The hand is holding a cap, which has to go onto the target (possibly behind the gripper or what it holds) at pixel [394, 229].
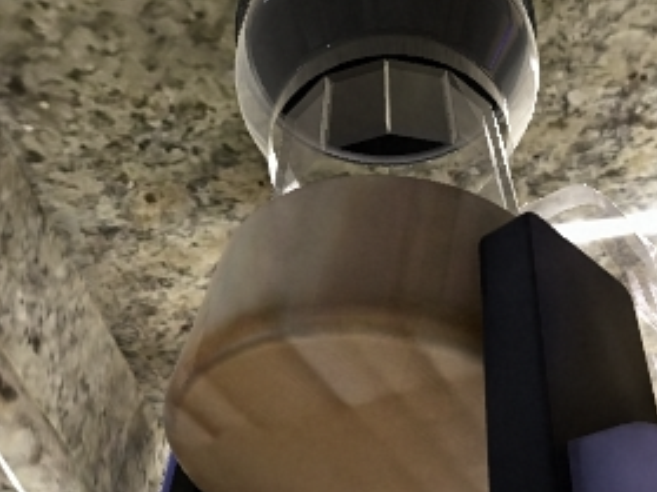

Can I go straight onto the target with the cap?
No. Tilt the cap's back end 8.2° to the right and 2.4° toward the viewer, pivoting on its leading end. Shift the cap 6.2 mm away from the viewer. Then guide it straight on.

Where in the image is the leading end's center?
(395, 306)

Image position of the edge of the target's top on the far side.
(397, 317)

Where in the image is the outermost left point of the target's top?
(265, 235)

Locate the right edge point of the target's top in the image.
(520, 223)

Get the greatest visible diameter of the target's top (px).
254 px

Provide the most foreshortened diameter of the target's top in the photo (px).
189 px

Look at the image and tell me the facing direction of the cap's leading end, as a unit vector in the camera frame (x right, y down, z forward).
[0.06, -0.58, 0.81]

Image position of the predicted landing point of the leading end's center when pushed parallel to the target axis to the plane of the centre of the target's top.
(391, 201)

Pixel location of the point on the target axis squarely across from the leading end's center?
(398, 336)
